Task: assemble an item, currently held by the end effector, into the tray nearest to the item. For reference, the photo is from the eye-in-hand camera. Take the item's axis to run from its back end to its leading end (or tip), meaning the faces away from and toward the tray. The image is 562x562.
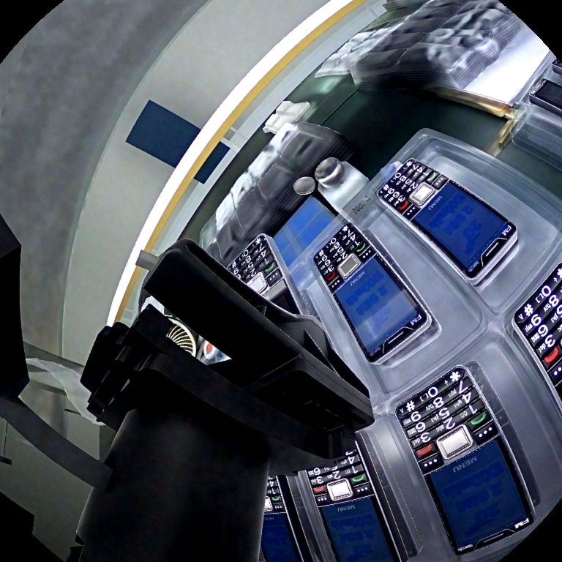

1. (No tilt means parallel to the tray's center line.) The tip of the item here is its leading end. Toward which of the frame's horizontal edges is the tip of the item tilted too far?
Toward the top edge
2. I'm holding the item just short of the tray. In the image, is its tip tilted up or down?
Up
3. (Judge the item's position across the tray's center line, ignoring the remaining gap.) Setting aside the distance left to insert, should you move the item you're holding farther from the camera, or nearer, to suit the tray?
Nearer
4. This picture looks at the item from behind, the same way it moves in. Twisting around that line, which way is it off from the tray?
Clockwise.
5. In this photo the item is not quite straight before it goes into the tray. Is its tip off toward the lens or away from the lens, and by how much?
Away from the lens, 11°
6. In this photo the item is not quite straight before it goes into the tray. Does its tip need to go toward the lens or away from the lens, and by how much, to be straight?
Toward the lens, 11°
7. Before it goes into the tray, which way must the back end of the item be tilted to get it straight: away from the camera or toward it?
The back end must be tilted 11° away from the camera.
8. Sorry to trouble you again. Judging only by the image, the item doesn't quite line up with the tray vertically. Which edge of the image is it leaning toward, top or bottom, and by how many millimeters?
Top, 22.5 mm
